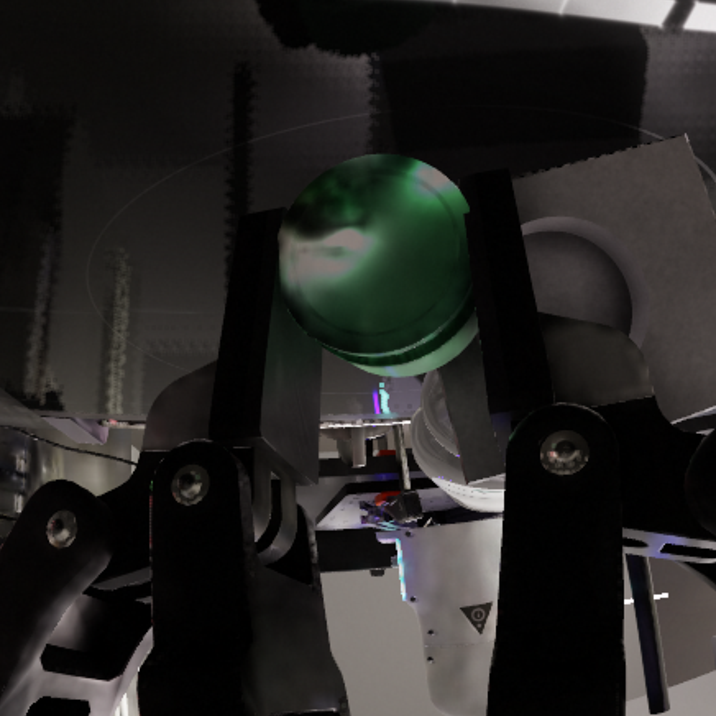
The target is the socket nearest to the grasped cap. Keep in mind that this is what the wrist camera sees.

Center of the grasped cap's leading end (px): [400, 285]
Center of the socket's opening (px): [562, 305]
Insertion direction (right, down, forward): [0.07, 0.26, 0.96]
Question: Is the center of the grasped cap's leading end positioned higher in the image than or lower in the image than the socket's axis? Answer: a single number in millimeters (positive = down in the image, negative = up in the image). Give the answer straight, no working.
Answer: -3.4
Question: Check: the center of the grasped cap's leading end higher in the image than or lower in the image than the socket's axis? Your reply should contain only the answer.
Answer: Higher
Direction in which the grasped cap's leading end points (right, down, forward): [0.19, 0.38, 0.90]
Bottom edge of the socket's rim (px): [564, 397]
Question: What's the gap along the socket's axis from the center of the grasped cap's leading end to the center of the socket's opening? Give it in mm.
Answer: Can't tell exactly from nearly end-on: about 0 to 9 mm. A look from the side would help.
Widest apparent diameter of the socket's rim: 181 px
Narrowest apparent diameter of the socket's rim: 178 px
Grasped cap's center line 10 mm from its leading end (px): [386, 269]
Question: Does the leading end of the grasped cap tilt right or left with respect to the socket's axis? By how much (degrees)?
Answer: Right, 7°
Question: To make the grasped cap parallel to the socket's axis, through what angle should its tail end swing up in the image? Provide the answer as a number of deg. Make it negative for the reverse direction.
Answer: -7
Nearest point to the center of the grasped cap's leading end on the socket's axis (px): [566, 303]
